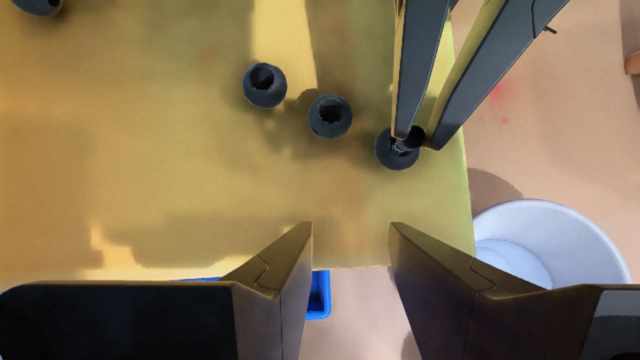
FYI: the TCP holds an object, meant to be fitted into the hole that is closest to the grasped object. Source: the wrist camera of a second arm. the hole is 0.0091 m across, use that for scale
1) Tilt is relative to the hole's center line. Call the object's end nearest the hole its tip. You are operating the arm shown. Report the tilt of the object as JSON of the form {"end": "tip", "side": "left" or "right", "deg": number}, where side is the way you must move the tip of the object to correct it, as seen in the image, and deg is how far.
{"end": "tip", "side": "left", "deg": 7}
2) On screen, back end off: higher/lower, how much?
Lower, 8°
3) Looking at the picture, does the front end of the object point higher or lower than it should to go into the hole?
higher
